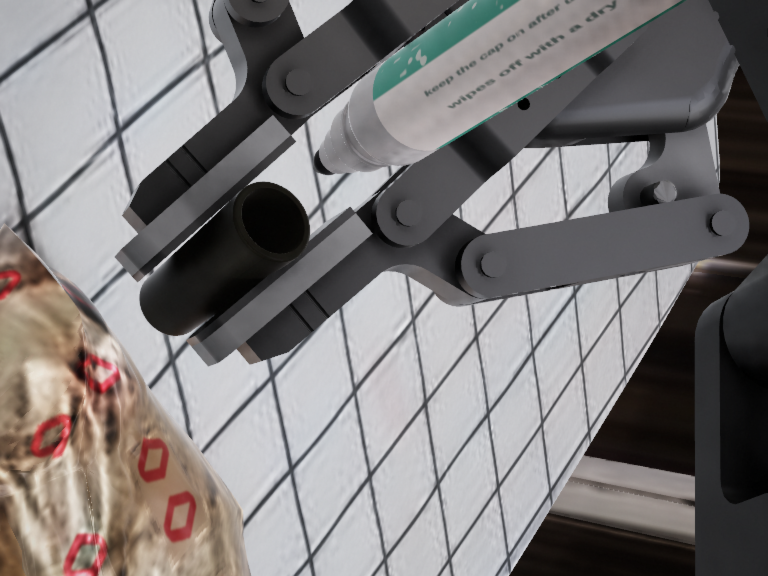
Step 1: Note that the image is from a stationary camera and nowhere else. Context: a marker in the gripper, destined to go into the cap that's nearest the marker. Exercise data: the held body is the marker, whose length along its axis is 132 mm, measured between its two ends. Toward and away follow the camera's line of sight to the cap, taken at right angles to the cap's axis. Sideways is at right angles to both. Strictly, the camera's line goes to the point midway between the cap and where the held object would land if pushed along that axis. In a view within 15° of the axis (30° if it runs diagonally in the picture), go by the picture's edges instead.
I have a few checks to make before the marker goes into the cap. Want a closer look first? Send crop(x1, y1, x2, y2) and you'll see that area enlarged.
crop(70, 0, 450, 380)
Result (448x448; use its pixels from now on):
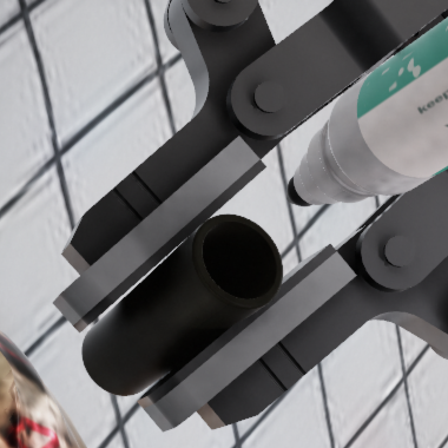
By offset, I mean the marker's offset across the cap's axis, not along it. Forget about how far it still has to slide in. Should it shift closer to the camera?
No
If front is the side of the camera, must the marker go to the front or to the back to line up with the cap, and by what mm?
To the back, 7 mm.
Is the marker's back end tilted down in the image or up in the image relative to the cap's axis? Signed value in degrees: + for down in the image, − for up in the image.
3
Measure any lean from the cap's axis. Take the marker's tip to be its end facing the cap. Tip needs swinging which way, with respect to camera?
Toward the camera.
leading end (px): (290, 198)
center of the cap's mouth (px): (239, 259)
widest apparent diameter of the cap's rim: 84 px
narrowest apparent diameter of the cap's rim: 66 px
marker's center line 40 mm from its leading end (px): (422, 111)
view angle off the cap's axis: 38°
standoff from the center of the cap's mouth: 27 mm
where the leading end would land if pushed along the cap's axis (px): (202, 271)
